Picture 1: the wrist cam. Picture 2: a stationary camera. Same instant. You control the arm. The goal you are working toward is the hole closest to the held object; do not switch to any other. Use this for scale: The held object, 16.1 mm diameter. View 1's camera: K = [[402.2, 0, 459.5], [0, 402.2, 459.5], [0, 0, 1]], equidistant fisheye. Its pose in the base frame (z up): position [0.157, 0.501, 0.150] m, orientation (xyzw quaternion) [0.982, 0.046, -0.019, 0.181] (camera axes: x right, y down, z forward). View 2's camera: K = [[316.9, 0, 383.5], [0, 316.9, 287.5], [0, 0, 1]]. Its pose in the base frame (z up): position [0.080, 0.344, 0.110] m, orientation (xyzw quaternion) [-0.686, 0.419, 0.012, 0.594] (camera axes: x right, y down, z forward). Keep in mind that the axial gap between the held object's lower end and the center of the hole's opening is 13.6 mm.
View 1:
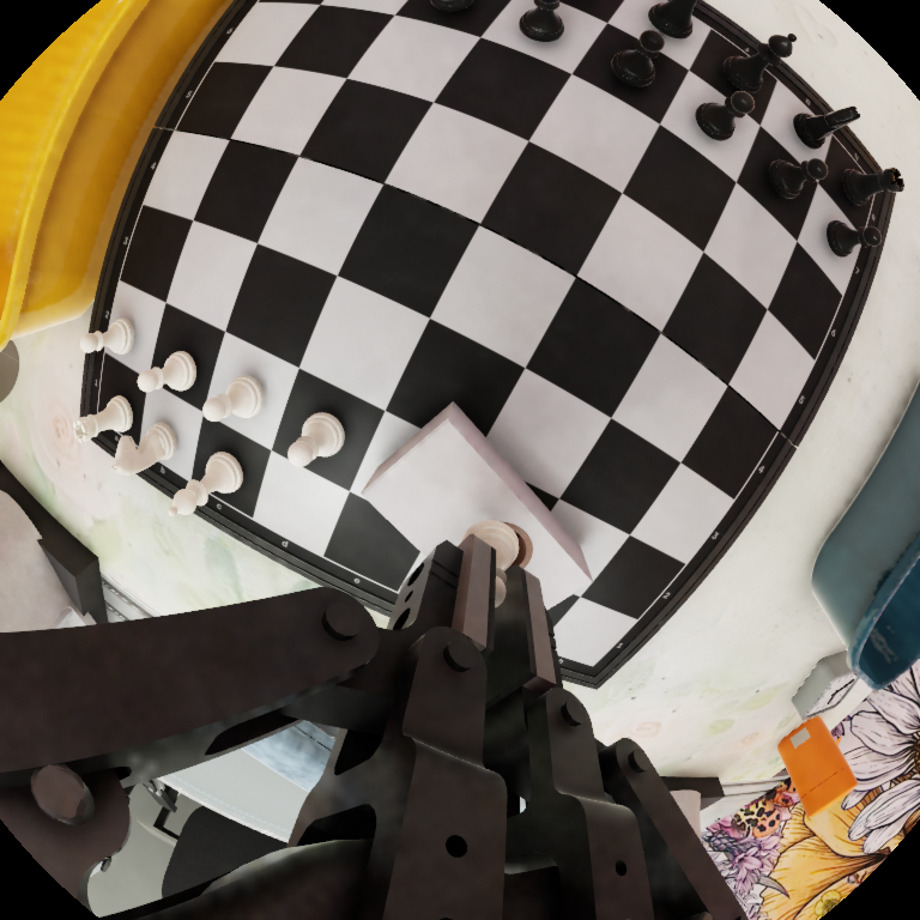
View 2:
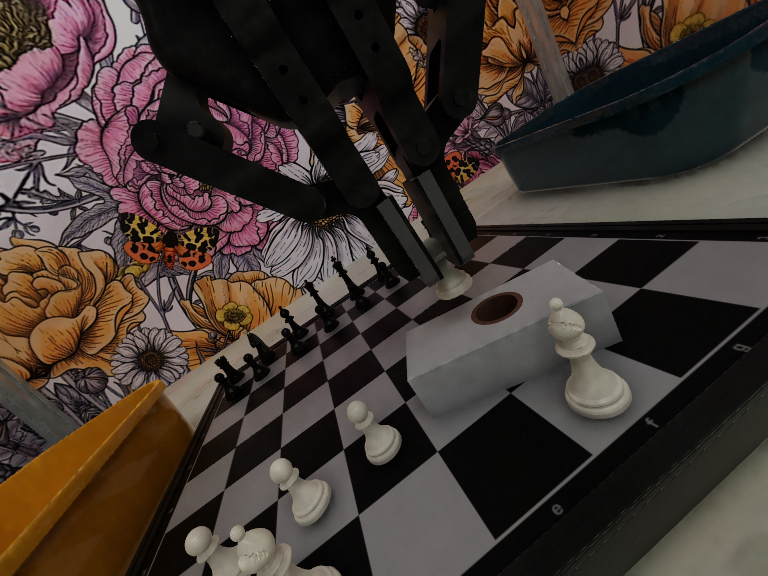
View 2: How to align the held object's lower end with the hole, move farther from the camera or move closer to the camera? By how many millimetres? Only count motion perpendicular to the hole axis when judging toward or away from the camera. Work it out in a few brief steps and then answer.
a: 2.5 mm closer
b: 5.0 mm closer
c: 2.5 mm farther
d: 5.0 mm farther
View 2: leading end at (455, 289), hole at (495, 307)
View 1: leading end at (489, 543), hole at (498, 551)
Let g be the gap along the axis, d the offset away from view 2's camera, and s the offset to the right in view 2
s ≈ -11.1 mm
In view 2 it looks 14.1 mm out along the axis: 0.87 g + 0.49 d + 0.02 s = 14.1
In view 1 it looks -2.4 mm across the axis (right is positive): 0.81 d + 0.58 s = -2.4
Solving: g = 13.7 mm, d = 5.0 mm
Answer: b
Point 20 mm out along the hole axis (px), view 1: (500, 589)
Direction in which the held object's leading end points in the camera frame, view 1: [0.08, -0.35, 0.93]
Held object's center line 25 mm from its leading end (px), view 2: (427, 241)
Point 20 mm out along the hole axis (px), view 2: (475, 268)
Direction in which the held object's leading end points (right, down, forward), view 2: [0.53, 0.79, 0.30]
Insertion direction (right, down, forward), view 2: [0.52, 0.80, 0.29]
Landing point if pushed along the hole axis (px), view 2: (469, 314)
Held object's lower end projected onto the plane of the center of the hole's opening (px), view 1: (489, 520)

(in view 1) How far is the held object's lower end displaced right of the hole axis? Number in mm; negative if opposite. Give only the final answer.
-2.6

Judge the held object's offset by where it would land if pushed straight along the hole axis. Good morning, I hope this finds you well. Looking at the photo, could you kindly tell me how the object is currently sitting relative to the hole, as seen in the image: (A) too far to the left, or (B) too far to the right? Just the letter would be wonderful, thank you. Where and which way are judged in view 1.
A
